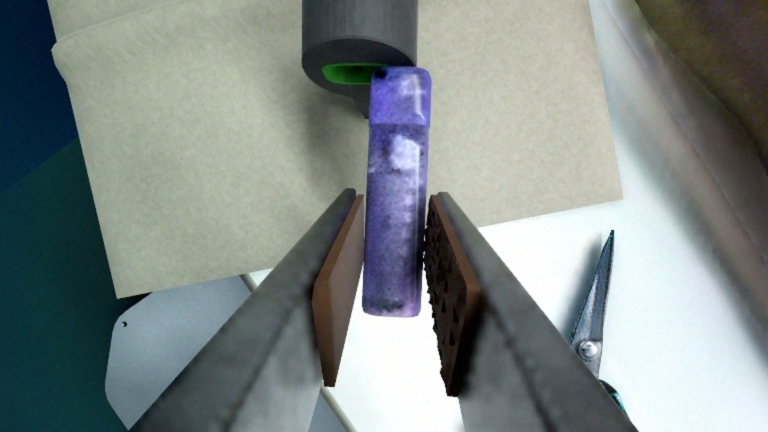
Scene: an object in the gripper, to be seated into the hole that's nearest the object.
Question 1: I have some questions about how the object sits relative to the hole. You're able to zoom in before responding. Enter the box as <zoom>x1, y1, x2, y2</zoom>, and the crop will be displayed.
<zoom>260, 30, 550, 320</zoom>
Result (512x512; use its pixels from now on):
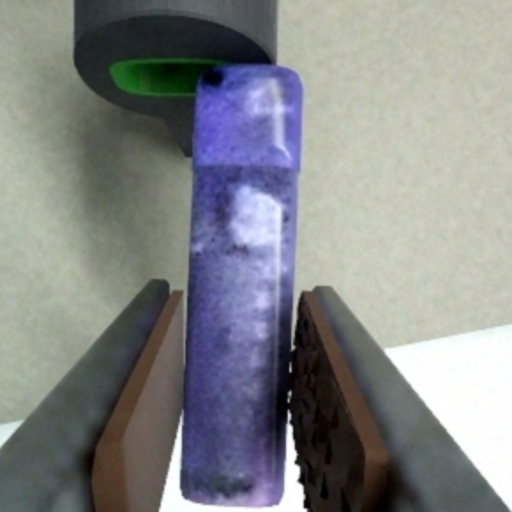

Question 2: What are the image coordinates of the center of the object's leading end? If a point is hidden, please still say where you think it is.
(249, 76)

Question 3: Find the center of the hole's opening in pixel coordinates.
(177, 78)

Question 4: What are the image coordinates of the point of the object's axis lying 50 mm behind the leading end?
(238, 330)

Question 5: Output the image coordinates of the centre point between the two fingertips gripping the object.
(237, 349)

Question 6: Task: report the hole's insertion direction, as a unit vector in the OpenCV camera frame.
[0.02, -1.00, -0.03]

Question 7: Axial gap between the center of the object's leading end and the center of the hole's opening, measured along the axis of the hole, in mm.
1.0 mm

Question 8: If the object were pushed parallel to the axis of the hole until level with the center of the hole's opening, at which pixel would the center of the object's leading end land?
(249, 71)

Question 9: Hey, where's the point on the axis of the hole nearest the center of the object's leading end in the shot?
(177, 83)

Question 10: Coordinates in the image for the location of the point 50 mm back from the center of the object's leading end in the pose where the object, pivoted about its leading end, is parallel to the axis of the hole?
(243, 330)

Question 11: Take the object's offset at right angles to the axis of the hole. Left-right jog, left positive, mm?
14.5 mm

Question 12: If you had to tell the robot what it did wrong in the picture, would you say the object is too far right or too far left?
I'd say it's too far right.

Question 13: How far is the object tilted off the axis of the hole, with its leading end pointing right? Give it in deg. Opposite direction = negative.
1

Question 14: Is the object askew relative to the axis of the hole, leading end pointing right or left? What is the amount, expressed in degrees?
right, 1°

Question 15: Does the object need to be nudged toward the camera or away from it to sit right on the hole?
Away from it

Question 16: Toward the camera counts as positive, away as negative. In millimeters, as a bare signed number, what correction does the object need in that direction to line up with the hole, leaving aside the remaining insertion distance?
-4.0

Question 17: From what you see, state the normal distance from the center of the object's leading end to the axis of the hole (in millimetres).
15.1 mm
